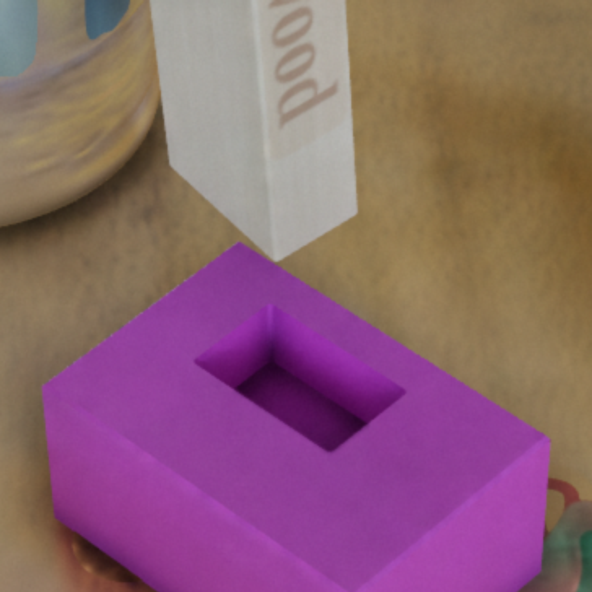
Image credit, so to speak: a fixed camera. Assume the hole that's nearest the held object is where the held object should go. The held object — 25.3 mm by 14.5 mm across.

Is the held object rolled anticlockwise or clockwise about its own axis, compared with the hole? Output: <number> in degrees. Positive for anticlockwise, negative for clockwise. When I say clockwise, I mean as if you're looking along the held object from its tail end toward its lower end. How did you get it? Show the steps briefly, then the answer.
Across its lower end, its midline runs from [221, 214] to [304, 165]
Matched to the hole, that would run from [226, 219] to [298, 161]
So it's rolled about 10° clockwise
Final answer: -10

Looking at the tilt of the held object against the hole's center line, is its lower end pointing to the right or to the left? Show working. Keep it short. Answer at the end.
Lower end at [262, 190]
30 mm back along its center line: [248, 29]
If it were straight, that would be at [258, 20]
The difference has a component of 10.7 px to the left
At about 7.56 px/mm, that's 10.7 / 7.56 = 1.4 mm
Its tail end leans asin(1.4 / 30) = 3° that way, so its lower end points to the right
Final answer: Right

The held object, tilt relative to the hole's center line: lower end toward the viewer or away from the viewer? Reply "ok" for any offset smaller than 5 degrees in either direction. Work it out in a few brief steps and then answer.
If it were straight, the held object would be seen about 48° from end-on
It's seen about 45° from end-on
Its tail end leans 48 - 45 = 3° toward the viewer, so its lower end points away from the viewer
Final answer: ok

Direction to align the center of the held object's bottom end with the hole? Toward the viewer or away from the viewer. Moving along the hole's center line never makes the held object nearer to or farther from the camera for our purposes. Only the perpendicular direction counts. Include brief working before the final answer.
Lower end at [262, 190], hole at [299, 376]
Gap along the axis ≈ 27.8 mm
Pushed straight in, it lands at [265, 332]
Its miss has a component of 44.3 px away from the viewer
Scale that way ≈ 4.87 px/mm
Offset = 44.3 / 4.87 = 9.1 mm
Final answer: Toward

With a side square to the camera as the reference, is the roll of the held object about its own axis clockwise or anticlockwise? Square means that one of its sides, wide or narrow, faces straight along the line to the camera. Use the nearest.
Anticlockwise
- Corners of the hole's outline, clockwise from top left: [191, 361], [269, 302], [408, 391], [330, 453]
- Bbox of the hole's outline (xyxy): [191, 302, 408, 453]
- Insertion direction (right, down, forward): [0.06, 0.65, 0.76]
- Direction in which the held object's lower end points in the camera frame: [0.11, 0.60, 0.79]
